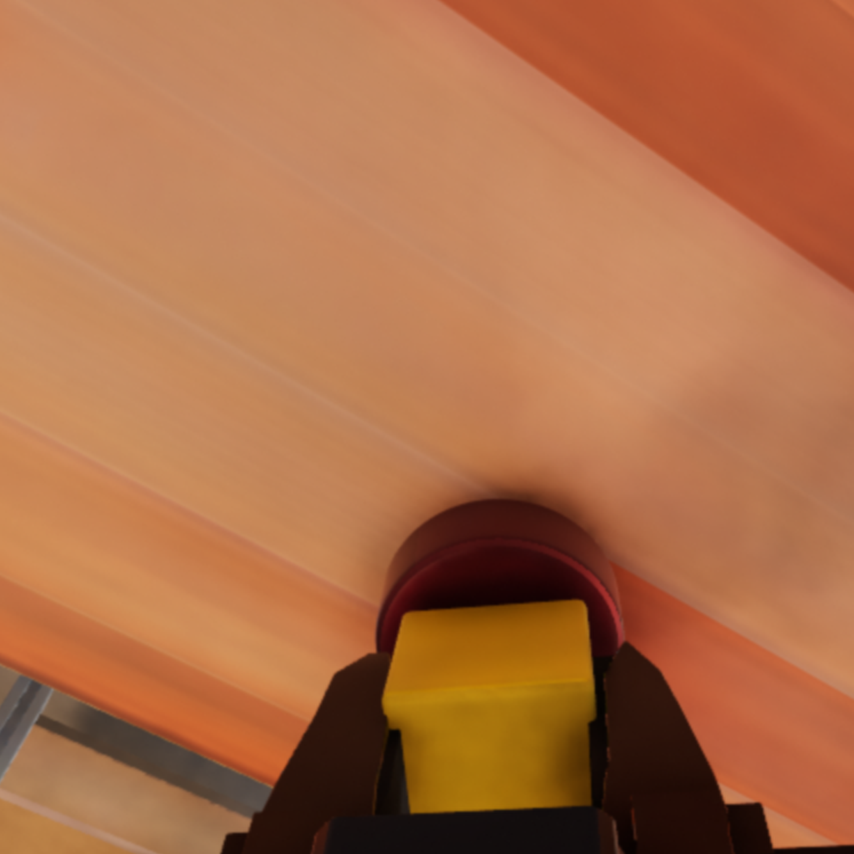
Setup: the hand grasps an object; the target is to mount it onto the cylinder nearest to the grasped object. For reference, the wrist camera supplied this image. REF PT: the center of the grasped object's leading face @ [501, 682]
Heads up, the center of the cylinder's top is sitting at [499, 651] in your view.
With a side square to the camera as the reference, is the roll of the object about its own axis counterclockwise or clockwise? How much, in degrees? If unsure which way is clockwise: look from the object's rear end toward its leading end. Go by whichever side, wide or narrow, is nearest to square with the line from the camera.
counterclockwise, 8.1°

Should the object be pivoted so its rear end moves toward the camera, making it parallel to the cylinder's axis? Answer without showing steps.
no

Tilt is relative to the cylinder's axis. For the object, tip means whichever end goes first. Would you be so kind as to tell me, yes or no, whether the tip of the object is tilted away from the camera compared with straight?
Yes

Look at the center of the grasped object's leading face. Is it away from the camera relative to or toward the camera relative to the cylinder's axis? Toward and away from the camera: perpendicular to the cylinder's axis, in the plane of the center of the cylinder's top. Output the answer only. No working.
away

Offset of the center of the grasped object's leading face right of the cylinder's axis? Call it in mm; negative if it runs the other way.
0.4

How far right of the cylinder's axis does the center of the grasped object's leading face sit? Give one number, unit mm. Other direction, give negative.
0.4

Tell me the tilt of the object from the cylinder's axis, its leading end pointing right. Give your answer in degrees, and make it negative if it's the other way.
1.2
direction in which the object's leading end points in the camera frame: [0.01, -0.41, 0.91]
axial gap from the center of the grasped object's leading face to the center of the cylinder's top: 4.7 mm
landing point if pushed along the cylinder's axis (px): [501, 666]
